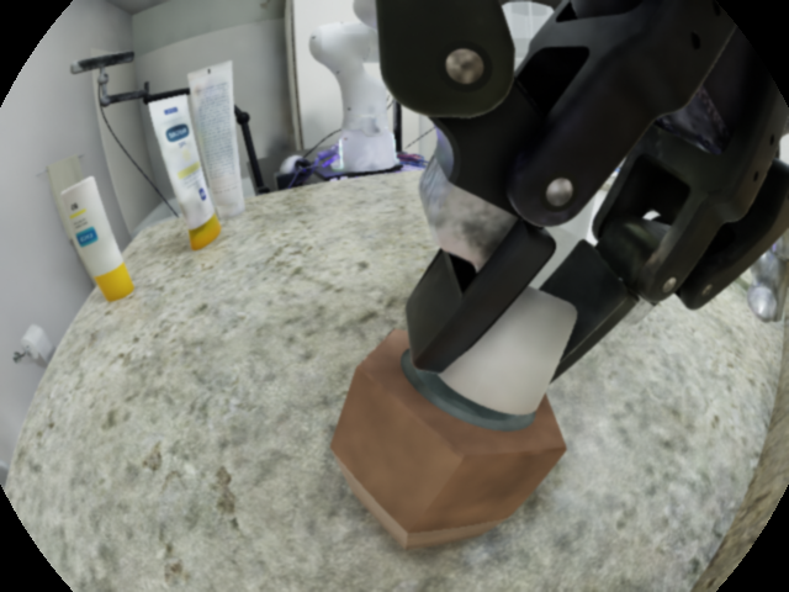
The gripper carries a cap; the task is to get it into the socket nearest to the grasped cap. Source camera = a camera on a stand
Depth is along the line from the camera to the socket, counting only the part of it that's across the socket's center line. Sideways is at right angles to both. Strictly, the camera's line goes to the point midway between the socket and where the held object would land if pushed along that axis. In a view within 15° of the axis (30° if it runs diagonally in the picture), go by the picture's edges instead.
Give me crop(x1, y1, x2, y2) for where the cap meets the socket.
crop(330, 240, 630, 540)
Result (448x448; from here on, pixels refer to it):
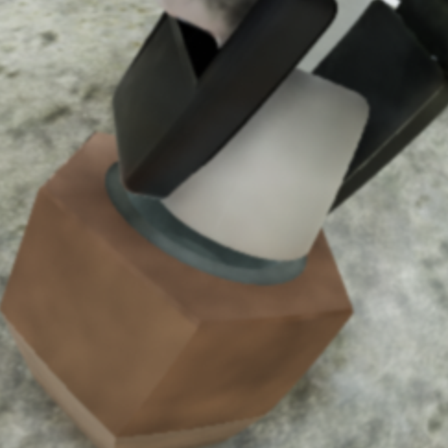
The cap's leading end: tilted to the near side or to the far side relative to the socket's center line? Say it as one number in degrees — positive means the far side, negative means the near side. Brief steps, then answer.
If it were straight, the cap would be seen about 67° from end-on
It's seen about 71° from end-on
Its tail end leans 71 - 67 = 4° to the far side, so its leading end points to the near side
Answer: -4
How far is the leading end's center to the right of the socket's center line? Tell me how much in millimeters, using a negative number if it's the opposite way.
3.7
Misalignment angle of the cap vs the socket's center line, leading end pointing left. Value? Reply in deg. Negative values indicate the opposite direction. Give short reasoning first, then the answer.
Leading end at (233, 214)
20 mm back along its center line: (284, 95)
If it were straight, that would be at (290, 98)
The difference has a component of 6.3 px left
At about 6.7 px/mm, that's 6.3 / 6.7 = 0.9 mm
Its tail end leans asin(0.9 / 20) = 3° that way, so its leading end points right
Answer: -3
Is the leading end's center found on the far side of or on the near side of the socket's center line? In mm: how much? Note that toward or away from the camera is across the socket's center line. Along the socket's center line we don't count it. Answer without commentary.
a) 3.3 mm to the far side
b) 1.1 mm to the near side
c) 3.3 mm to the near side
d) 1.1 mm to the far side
c
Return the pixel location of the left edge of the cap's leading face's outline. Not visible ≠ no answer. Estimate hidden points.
(158, 180)
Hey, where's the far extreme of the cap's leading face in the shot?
(243, 193)
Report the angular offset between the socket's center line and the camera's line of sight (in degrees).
66
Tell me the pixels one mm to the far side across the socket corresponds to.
2.5
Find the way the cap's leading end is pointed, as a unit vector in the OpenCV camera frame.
[-0.32, 0.93, 0.17]
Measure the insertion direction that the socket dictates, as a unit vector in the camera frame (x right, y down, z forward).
[-0.33, 0.91, 0.25]
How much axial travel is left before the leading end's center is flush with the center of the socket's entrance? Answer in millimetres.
2.8 mm
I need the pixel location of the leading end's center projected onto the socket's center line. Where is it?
(217, 197)
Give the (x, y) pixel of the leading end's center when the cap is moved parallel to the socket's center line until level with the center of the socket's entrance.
(226, 229)
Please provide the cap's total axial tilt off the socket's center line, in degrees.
5
